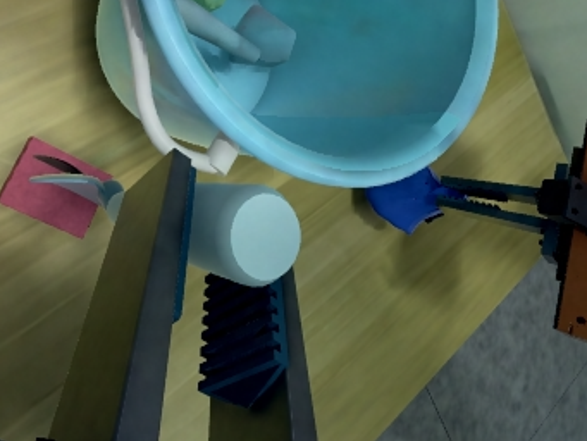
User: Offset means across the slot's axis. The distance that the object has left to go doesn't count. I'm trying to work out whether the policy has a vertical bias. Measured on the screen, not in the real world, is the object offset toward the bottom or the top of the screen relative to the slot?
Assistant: Bottom
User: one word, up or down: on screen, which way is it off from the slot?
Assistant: down
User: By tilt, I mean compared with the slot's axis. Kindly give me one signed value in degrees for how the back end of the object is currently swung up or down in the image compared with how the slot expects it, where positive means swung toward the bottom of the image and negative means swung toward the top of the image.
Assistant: -4°
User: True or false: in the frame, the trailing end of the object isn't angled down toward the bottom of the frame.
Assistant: True
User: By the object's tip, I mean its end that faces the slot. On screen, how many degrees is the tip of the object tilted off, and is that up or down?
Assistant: 4°, down
